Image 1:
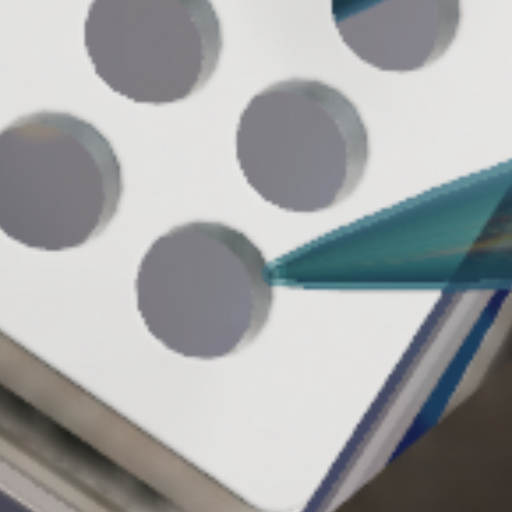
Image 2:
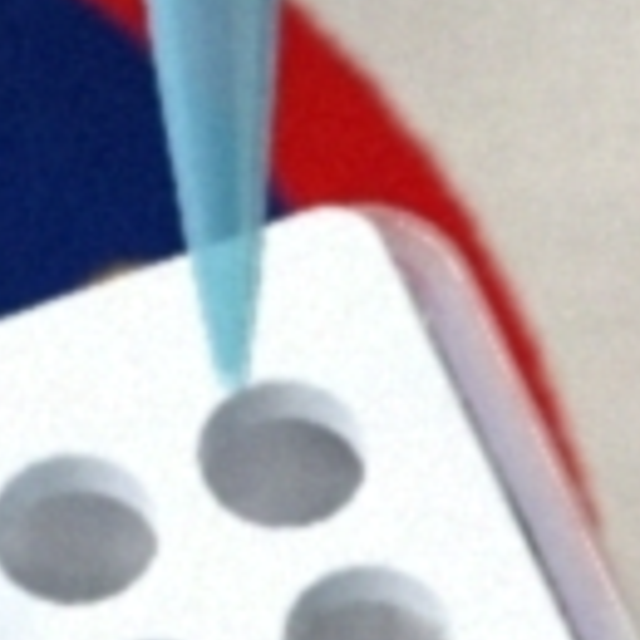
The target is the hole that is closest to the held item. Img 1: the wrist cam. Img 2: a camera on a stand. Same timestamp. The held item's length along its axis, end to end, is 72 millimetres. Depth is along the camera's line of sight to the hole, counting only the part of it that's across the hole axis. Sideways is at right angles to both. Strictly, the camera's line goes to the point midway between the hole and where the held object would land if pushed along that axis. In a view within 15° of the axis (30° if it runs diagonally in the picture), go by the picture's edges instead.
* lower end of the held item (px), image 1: [274, 273]
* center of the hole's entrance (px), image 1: [204, 289]
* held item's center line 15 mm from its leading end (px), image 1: [377, 253]
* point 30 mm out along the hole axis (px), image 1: [369, 202]
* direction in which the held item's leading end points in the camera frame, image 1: [-0.48, 0.09, 0.87]
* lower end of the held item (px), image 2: [232, 379]
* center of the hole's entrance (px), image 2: [284, 452]
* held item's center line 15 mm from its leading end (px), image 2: [223, 190]
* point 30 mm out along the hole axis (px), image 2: [281, 126]
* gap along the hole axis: 4.9 mm
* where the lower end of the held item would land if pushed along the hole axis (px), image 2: [233, 429]
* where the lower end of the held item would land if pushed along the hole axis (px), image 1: [250, 285]
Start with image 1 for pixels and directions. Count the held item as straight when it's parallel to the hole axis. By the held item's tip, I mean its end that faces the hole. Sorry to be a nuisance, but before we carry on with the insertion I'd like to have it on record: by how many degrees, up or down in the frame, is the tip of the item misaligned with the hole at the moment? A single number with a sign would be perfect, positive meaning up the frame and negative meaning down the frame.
+6°
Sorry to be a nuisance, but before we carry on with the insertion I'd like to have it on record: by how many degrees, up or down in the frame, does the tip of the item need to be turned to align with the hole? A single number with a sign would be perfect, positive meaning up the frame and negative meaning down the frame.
-6°
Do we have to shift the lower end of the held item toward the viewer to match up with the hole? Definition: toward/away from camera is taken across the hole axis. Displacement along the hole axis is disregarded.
yes
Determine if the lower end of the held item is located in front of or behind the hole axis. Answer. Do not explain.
behind
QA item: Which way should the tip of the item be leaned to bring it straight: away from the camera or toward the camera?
The tip should be leaned 2° away from the camera.
